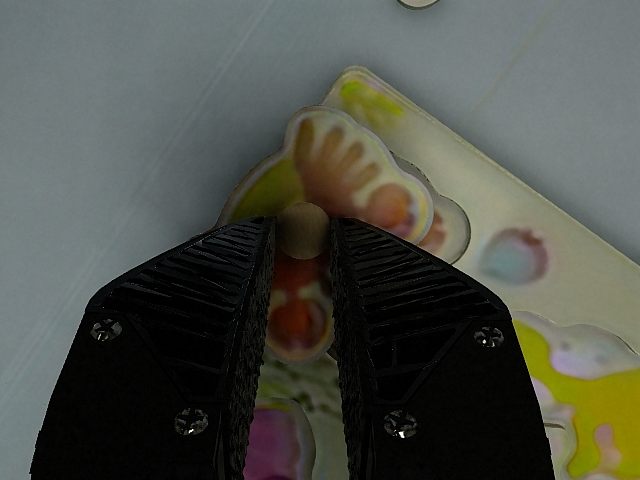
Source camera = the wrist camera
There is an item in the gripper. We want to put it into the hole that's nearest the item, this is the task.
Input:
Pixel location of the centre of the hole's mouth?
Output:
(361, 259)
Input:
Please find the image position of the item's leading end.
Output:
(307, 236)
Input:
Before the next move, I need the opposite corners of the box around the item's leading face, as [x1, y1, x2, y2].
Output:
[181, 107, 430, 362]
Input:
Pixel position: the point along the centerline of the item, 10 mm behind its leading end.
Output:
(308, 239)
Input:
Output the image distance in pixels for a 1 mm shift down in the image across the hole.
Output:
3.5
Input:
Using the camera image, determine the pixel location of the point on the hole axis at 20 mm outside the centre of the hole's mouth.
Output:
(360, 267)
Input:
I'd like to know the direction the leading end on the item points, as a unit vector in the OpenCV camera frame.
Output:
[-0.03, -0.08, 1.00]
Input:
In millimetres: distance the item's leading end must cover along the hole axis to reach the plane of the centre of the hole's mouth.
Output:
Can't tell exactly when looking along the axis: roughly 11 to 32 mm. A look from the side would settle it.
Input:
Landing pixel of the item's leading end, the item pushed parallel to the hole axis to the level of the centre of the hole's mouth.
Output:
(314, 231)
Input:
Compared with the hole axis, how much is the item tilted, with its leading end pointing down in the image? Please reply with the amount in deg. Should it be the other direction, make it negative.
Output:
-1
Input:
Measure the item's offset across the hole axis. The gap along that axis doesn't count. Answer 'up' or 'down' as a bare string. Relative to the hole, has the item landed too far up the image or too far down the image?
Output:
up
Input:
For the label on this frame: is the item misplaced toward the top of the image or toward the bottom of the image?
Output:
Top
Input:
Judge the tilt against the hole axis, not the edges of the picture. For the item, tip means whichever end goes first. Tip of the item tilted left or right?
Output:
Left
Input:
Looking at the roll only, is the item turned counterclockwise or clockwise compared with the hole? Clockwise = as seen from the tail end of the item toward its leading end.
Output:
Clockwise
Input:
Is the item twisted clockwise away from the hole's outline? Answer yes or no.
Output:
Yes
